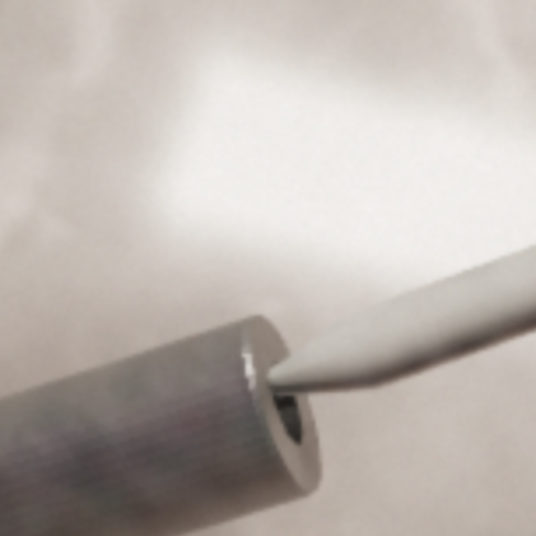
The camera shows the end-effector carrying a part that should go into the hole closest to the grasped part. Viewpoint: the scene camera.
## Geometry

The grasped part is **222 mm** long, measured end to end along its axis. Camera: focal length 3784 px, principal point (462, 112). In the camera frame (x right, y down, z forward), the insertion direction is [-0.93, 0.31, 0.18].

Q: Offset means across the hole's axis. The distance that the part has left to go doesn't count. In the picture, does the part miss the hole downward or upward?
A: It misses upward in the picture.
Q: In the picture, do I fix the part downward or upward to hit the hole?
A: Fix it downward in the picture.
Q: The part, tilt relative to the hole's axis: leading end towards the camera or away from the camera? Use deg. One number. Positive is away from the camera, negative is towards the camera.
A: -3
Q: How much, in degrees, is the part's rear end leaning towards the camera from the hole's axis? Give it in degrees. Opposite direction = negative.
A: -3
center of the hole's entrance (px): (286, 404)
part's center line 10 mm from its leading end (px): (386, 342)
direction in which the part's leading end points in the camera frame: [-0.93, 0.35, 0.13]
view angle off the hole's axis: 76°
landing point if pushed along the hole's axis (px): (268, 385)
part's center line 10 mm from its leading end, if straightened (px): (386, 347)
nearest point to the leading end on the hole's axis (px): (287, 403)
